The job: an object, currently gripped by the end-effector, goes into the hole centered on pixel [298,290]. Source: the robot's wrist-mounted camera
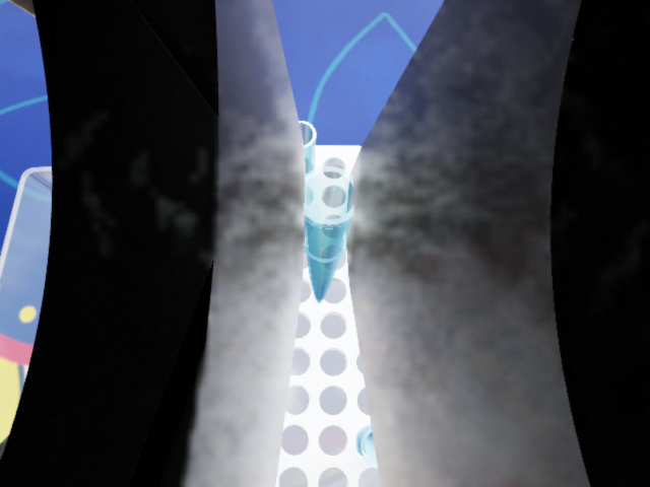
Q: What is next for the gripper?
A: Move the object 6.3 mm left and 4.0 mm toward the top of the picture. Then push it straight in.
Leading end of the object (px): [319, 301]
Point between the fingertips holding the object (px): [323, 200]
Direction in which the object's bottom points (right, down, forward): [-0.03, 0.34, 0.94]
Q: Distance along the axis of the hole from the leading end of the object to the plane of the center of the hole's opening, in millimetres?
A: Can't tell exactly from nearly end-on: probably 0 to 13 mm. A look from the side would settle it.
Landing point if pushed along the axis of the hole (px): [319, 303]
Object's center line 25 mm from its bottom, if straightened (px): [319, 278]
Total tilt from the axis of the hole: 1°
